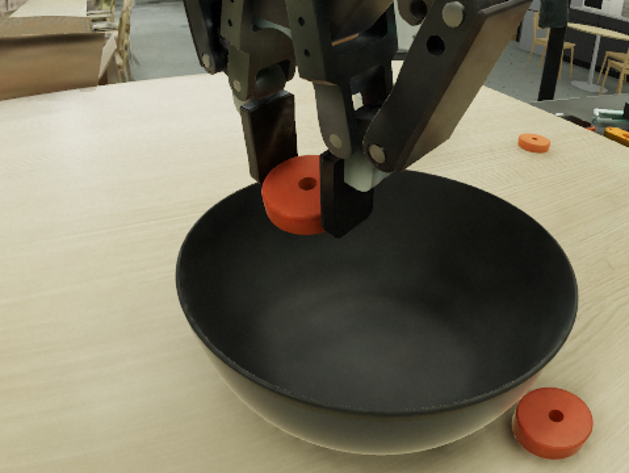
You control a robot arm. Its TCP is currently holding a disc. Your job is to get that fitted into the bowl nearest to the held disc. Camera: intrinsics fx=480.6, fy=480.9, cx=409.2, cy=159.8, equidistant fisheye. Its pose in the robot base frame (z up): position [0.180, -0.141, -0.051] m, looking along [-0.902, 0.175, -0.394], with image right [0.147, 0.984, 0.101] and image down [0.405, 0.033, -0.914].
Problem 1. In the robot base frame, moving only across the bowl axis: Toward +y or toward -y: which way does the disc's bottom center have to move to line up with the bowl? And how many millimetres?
30 mm +y
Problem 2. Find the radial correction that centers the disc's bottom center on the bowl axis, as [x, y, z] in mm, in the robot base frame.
[3.2, 29.7, 0.0]
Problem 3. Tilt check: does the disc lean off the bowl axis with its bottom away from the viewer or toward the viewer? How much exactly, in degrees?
17° away
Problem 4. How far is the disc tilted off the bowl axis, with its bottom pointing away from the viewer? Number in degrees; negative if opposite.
17
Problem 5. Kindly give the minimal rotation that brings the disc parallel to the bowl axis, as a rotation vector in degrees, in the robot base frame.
[-7, -16, 0]
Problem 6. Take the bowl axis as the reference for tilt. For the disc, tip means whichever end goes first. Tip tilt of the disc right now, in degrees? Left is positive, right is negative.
-6°
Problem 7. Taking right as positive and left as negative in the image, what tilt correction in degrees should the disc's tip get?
-6°
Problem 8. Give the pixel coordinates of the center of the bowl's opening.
(380, 248)
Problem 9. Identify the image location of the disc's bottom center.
(310, 201)
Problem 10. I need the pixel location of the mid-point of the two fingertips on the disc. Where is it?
(308, 201)
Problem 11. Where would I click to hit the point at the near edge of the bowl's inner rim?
(393, 409)
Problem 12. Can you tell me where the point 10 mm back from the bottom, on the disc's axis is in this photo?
(307, 183)
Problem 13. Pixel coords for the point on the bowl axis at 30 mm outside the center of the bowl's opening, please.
(385, 185)
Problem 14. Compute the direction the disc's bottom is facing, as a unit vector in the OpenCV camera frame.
[-0.02, 0.76, 0.65]
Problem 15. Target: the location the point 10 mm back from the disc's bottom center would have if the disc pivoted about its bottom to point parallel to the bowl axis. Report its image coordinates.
(310, 179)
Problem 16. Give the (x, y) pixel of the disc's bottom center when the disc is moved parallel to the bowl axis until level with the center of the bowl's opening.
(310, 243)
